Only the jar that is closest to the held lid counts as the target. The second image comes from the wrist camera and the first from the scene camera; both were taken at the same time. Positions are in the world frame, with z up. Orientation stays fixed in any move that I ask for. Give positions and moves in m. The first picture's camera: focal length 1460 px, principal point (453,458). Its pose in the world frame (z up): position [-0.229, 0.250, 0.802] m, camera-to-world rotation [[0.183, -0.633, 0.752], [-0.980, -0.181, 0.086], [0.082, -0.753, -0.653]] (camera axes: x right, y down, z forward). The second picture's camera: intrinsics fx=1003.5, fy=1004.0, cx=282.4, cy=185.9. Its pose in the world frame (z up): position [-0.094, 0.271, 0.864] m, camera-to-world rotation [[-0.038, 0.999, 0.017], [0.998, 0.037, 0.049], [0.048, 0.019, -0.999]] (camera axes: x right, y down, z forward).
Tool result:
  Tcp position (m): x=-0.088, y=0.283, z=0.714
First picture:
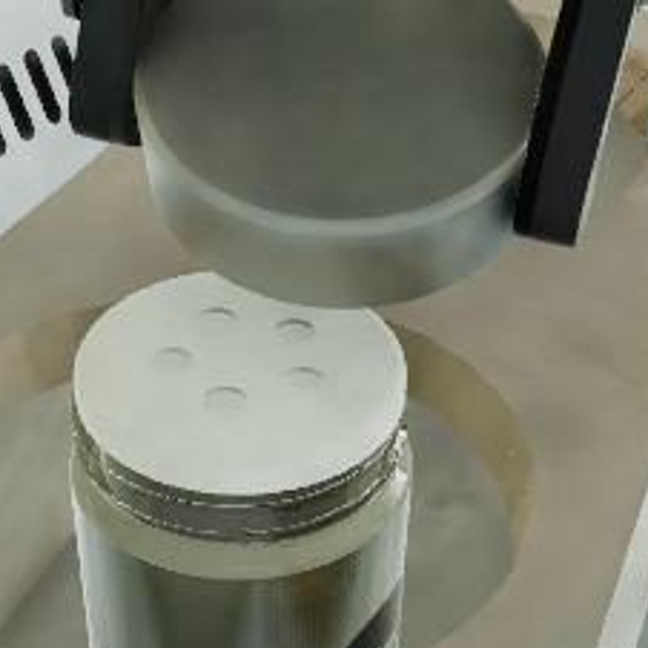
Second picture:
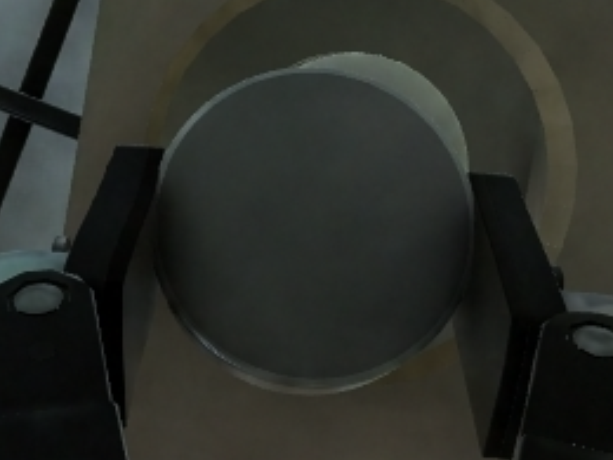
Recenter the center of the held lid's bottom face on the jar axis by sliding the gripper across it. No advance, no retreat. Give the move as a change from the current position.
x=-0.011, y=0.009, z=0.000

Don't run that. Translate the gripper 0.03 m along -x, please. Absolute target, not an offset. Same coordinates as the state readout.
x=-0.118, y=0.283, z=0.714
